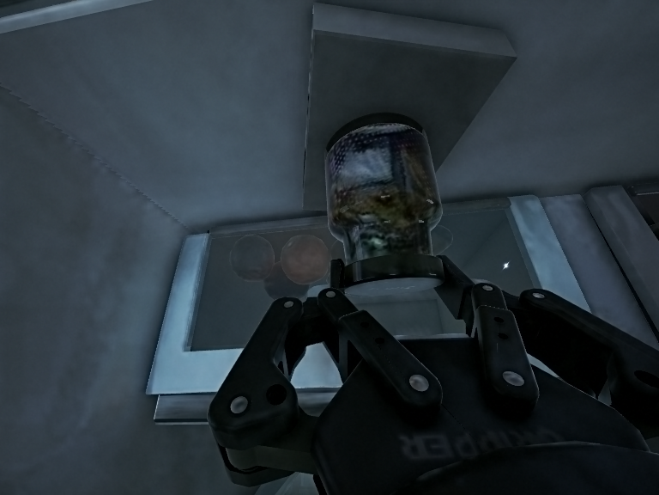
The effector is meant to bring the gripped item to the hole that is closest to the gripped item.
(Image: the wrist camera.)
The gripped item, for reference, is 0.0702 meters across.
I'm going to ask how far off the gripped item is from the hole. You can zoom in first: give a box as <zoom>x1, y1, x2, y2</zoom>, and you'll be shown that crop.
<zoom>240, 90, 510, 360</zoom>
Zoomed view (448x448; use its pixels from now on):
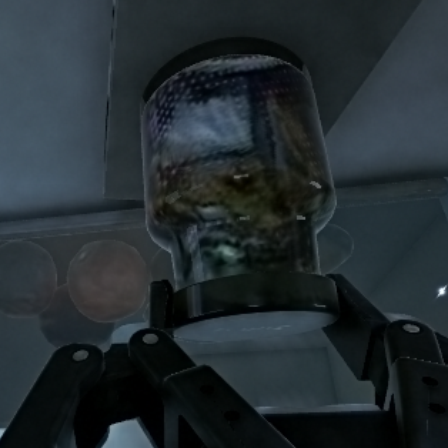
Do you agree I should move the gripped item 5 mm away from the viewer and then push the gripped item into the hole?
No. Swing the gripped item's tail end 6.9° toward the viewer, pivoting on its leading end. Then make that move, and guide it straight in.
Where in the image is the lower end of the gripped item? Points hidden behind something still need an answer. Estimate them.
(224, 113)
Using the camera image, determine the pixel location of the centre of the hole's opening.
(223, 111)
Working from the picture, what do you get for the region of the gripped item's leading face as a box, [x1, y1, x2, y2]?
[143, 50, 308, 157]
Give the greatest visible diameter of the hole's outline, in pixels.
175
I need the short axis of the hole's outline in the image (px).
123
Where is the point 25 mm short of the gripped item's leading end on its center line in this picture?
(231, 165)
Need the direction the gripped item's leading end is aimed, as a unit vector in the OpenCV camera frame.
[-0.05, -0.95, 0.32]
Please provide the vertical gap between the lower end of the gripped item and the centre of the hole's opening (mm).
6
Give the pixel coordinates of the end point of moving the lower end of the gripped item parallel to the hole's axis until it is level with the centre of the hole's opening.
(223, 102)
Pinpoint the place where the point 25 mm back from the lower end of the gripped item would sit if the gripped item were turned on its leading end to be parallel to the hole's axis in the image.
(230, 161)
